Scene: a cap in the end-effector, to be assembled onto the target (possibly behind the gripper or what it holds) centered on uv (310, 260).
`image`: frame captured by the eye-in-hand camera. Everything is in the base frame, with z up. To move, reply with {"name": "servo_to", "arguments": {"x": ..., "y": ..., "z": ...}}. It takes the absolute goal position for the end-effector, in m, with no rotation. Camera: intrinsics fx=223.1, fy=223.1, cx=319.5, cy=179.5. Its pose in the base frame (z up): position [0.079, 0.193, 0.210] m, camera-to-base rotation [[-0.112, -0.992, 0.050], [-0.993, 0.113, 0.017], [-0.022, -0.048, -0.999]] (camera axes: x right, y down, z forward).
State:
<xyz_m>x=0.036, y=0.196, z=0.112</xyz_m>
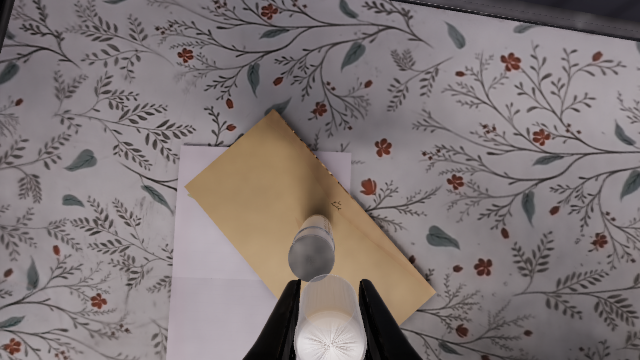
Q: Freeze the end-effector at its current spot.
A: {"name": "servo_to", "arguments": {"x": 0.036, "y": 0.196, "z": 0.112}}
